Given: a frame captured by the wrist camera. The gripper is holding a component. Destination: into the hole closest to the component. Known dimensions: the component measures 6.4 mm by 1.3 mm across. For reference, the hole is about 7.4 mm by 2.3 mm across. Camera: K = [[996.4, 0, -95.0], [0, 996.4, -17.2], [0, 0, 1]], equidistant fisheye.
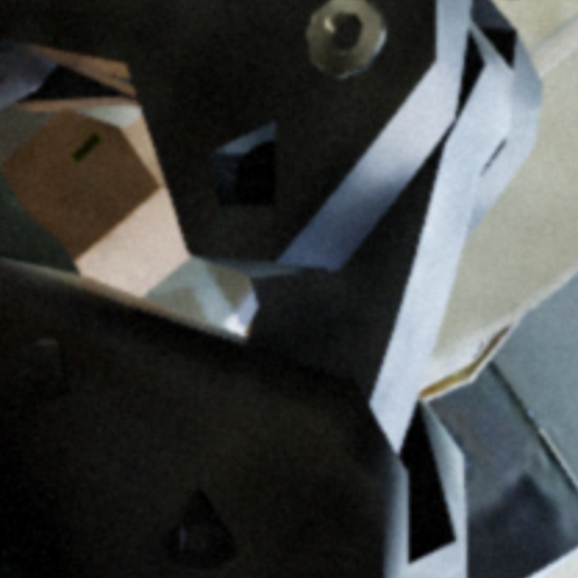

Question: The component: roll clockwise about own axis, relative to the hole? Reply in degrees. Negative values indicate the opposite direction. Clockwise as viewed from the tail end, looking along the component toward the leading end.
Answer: -8
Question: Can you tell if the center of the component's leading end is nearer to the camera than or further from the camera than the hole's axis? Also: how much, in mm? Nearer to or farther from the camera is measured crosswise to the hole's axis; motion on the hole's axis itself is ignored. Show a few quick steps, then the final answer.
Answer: Leading end at (136, 116), hole at (86, 148)
Gap along the axis ≈ 1.2 mm
Pushed straight in, it lands at (139, 117)
Its miss has a component of 40.0 px nearer to the camera
Scale that way ≈ 4.07 px/mm
Offset = 40.0 / 4.07 = 9.8 mm
=> Nearer, 9.8 mm
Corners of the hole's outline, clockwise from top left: (71, 155), (96, 132), (101, 140), (76, 163)
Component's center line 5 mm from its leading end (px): (123, 111)
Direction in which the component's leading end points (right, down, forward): [0.71, 0.30, 0.64]
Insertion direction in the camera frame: [0.64, 0.28, 0.71]
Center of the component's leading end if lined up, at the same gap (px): (83, 147)
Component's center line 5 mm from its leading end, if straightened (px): (125, 112)
